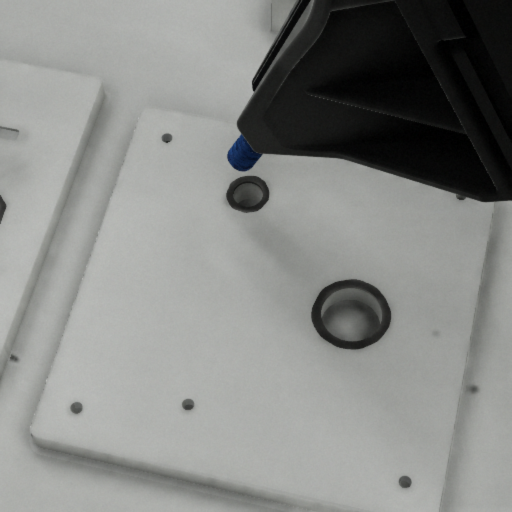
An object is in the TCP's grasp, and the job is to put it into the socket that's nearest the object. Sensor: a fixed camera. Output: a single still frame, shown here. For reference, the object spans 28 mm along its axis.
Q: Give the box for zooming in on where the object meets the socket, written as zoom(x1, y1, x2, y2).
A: zoom(190, 120, 290, 220)
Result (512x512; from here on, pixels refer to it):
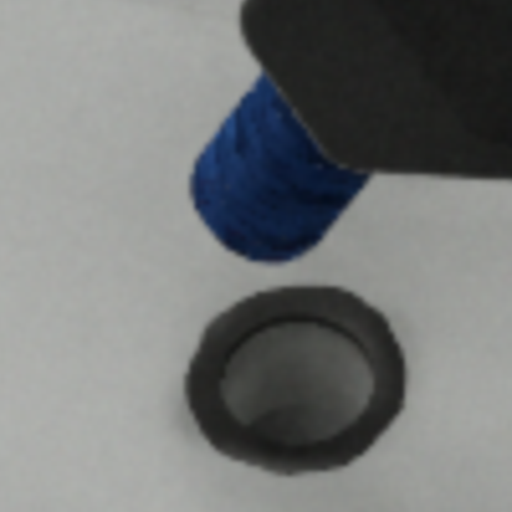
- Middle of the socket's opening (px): (297, 378)
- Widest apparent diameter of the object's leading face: 148 px
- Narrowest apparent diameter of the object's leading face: 121 px
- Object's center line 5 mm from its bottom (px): (287, 160)
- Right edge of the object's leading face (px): (326, 211)
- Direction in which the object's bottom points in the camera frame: [-0.35, 0.40, 0.85]
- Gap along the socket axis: 18.2 mm
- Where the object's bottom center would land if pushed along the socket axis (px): (266, 376)
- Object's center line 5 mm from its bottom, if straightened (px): (253, 152)

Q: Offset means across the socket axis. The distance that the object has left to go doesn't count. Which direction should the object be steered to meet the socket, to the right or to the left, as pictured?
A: It should be steered to the right.

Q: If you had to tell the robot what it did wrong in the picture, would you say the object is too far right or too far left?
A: I'd say it's too far left.

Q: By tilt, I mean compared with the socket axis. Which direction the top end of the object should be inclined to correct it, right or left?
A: It should be inclined to the left.

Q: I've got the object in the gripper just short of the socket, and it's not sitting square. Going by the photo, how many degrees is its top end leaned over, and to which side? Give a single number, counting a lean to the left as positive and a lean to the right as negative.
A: -21°

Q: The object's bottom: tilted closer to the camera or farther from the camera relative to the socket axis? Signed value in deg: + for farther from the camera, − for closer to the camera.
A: 5

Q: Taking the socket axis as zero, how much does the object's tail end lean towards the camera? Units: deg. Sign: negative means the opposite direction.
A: 5
